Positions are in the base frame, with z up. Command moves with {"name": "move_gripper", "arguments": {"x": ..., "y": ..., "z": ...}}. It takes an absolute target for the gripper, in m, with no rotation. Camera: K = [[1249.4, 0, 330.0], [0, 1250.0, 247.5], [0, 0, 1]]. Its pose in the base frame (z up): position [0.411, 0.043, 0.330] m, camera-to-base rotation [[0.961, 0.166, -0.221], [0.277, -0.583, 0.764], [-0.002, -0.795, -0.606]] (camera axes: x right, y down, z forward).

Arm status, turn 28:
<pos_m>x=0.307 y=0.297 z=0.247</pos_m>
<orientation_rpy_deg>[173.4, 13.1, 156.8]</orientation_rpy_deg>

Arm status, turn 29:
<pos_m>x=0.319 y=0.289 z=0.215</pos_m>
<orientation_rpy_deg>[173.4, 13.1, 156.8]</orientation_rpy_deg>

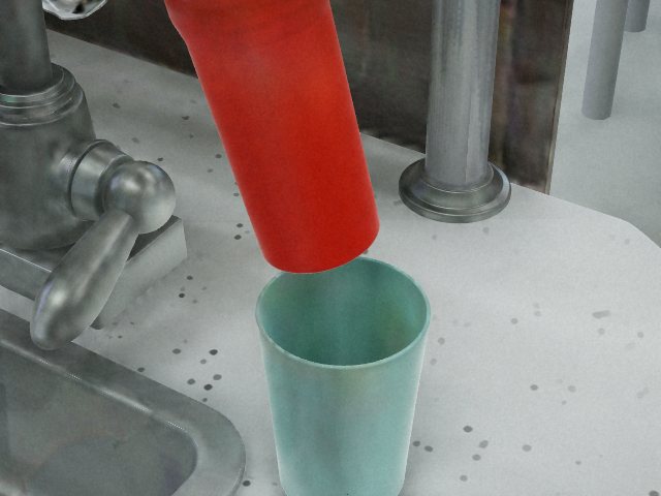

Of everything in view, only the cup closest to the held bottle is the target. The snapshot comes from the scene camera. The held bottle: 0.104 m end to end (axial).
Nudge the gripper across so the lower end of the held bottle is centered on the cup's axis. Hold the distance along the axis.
{"name": "move_gripper", "arguments": {"x": 0.322, "y": 0.298, "z": 0.215}}
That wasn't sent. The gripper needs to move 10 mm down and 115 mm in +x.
{"name": "move_gripper", "arguments": {"x": 0.434, "y": 0.289, "z": 0.205}}
